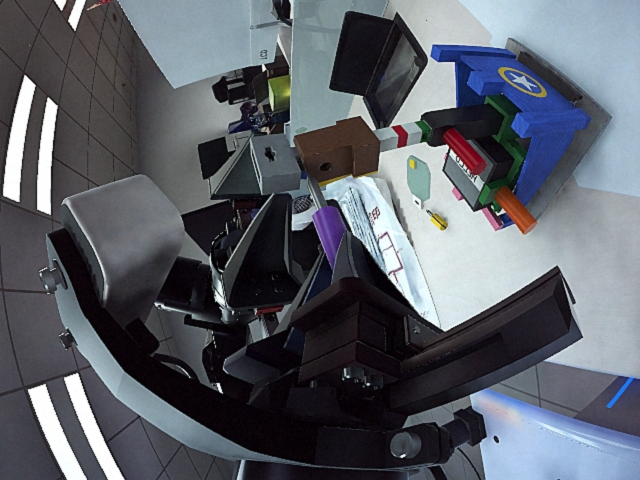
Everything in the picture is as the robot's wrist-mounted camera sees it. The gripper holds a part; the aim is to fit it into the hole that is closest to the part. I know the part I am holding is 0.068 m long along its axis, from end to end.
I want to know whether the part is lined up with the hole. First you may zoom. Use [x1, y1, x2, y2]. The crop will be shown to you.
[260, 140, 360, 240]
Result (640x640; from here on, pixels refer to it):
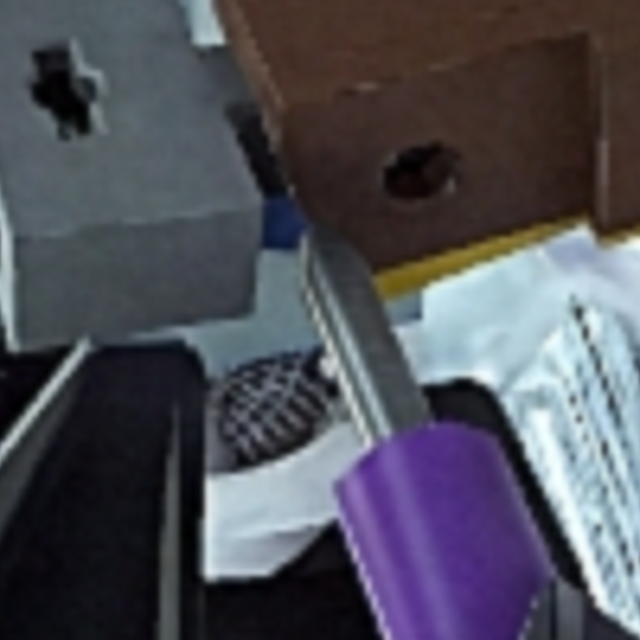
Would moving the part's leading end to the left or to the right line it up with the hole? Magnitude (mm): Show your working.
Leading end at (315, 236), hole at (421, 177)
Gap along the axis ≈ 4.3 mm
Pushed straight in, it lands at (302, 207)
Its miss has a component of 119.7 px to the left
Scale that way ≈ 9.96 px/mm
Offset = 119.7 / 9.96 = 12.0 mm
Answer: 12.0 mm right
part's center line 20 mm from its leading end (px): (380, 390)
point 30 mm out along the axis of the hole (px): (529, 388)
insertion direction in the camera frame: [-0.32, -0.79, 0.52]
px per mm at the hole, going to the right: 9.9
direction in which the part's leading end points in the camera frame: [-0.32, -0.83, 0.46]
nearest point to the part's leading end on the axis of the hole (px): (435, 205)
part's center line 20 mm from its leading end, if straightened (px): (380, 379)
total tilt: 4°
